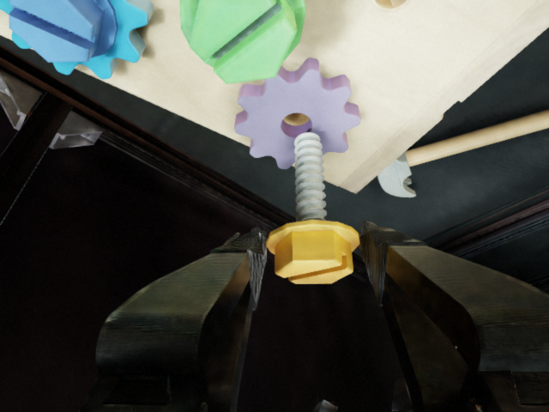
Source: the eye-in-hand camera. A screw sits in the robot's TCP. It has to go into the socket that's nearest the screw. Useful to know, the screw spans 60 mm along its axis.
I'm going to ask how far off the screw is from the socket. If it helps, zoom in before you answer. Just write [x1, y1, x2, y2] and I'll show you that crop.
[250, 60, 400, 210]
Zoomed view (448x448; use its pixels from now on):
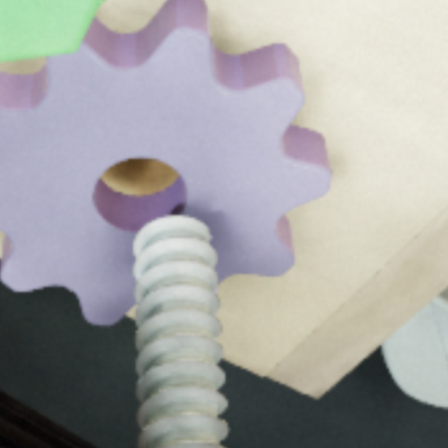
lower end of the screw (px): (172, 237)
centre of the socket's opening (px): (140, 196)
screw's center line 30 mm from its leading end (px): (179, 418)
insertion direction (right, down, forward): [0.03, -0.77, 0.64]
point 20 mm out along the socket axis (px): (141, 292)
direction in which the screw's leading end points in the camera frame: [0.01, -0.87, 0.49]
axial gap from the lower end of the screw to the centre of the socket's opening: 4.9 mm
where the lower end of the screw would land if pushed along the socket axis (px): (171, 215)
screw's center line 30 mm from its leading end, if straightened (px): (178, 394)
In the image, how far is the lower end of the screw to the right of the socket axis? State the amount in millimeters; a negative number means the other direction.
4.4
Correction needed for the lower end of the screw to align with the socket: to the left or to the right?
left
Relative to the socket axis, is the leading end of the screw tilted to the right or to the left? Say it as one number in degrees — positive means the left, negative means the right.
0.2
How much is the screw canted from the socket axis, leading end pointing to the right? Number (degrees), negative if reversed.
-0.2
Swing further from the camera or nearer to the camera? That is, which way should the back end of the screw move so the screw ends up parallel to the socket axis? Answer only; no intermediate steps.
nearer
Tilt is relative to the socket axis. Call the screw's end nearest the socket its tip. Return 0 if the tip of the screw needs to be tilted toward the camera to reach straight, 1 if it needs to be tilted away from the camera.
1
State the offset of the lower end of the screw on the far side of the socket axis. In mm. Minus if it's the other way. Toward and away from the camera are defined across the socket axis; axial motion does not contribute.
3.6
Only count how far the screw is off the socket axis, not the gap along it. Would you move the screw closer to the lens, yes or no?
Yes
